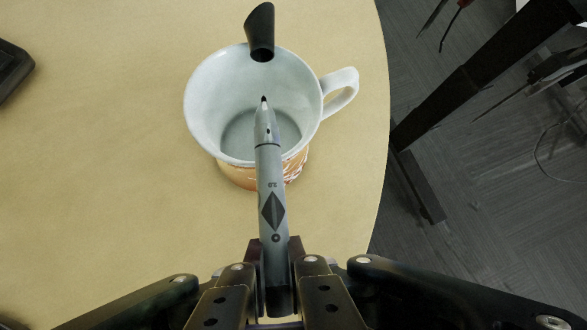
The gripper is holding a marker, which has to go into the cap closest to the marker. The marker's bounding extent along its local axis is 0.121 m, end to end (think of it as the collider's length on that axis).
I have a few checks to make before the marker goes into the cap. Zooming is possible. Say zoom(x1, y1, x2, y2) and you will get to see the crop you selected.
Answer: zoom(190, 0, 340, 150)
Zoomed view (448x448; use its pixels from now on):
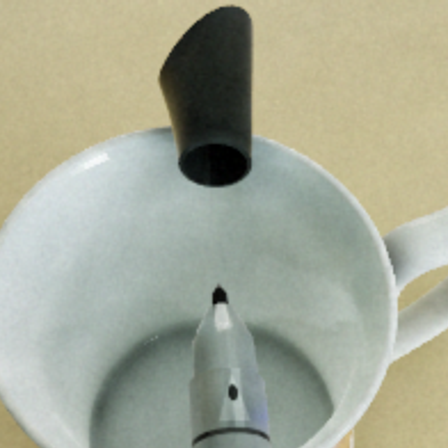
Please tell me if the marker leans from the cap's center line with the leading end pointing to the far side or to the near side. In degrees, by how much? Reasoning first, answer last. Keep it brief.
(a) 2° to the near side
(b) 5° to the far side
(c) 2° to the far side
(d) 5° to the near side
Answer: If it were straight, the marker would be seen about 60° from end-on
It's seen about 55° from end-on
Its tail end leans 60 - 55 = 5° to the near side, so its leading end points to the far side
=> b
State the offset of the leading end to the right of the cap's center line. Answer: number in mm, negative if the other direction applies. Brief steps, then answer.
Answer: Leading end at [218, 282], cap at [215, 165]
Gap along the axis ≈ 30.5 mm
Pushed straight in, it lands at [216, 157]
Its miss has a component of 0.8 px right
Scale that way ≈ 4.6 px/mm
Offset = 0.8 / 4.6 = 0.2 mm
=> 0.2
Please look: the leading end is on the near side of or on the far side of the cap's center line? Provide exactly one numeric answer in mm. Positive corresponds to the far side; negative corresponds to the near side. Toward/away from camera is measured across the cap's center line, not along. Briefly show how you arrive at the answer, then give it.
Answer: Leading end at [218, 282], cap at [215, 165]
Gap along the axis ≈ 30.5 mm
Pushed straight in, it lands at [216, 157]
Its miss has a component of 7.9 px to the near side
Scale that way ≈ 3.06 px/mm
Offset = 7.9 / 3.06 = 2.6 mm
=> -2.6
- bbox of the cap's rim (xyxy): [183, 143, 247, 184]
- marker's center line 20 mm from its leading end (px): [225, 368]
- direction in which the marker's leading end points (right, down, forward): [-0.10, -0.94, 0.34]
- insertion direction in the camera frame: [-0.05, -0.96, 0.26]
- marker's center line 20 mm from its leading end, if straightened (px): [220, 371]
